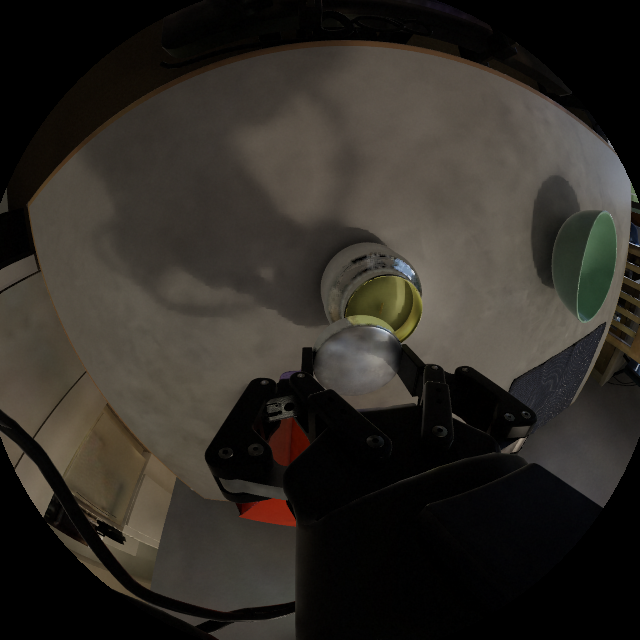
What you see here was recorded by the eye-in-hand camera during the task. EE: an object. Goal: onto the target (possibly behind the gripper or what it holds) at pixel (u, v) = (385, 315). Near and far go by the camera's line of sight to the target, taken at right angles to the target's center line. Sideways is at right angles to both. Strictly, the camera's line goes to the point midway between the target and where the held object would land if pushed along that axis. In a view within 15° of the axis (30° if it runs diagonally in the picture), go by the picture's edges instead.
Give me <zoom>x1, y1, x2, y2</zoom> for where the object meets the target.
<zoom>250, 230, 450, 430</zoom>
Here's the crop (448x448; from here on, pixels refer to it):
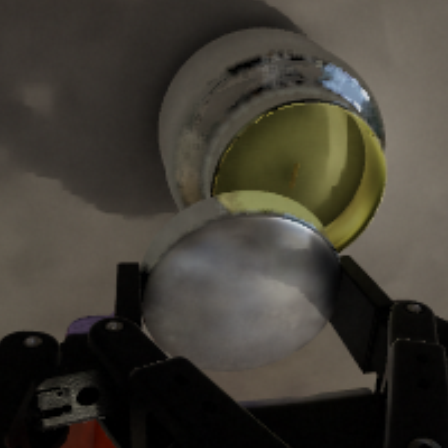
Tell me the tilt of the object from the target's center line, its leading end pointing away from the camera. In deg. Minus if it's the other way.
-1
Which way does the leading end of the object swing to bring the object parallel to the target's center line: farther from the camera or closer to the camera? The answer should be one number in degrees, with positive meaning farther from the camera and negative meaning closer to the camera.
1
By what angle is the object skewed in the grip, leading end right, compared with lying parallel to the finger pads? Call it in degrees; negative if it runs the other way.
-1
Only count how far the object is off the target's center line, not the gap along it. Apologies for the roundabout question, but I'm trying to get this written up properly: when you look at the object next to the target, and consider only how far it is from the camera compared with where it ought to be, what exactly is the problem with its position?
It's too far from the camera
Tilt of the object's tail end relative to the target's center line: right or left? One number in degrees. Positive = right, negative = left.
-1
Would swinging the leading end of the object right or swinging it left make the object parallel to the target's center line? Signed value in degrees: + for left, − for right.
1
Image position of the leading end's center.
[238, 277]
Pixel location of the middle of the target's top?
[303, 190]
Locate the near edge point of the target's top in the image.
[268, 109]
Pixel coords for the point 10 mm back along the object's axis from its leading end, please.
[243, 296]
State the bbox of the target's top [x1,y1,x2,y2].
[210, 101, 386, 269]
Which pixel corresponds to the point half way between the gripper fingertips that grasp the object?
[237, 280]
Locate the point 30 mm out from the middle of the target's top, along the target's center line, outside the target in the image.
[337, 241]
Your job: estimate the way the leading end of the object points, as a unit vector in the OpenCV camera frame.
[-0.05, -0.48, 0.88]
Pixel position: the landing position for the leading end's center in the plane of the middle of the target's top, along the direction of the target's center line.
[237, 274]
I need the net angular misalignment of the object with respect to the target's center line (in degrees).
2
